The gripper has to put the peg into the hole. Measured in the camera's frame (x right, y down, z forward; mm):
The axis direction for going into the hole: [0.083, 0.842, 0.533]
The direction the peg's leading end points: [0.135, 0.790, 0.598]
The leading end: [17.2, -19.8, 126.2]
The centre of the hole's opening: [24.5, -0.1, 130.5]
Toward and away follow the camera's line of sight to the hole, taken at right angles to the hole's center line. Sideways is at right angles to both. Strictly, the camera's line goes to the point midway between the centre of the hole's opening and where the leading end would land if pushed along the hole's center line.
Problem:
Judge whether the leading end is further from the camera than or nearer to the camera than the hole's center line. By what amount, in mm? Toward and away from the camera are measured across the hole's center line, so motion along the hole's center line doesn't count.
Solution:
6.0 mm further

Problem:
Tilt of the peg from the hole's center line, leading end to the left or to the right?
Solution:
Right

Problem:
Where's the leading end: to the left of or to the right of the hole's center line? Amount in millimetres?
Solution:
6.6 mm left

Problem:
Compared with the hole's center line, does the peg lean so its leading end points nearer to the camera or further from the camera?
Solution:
Further
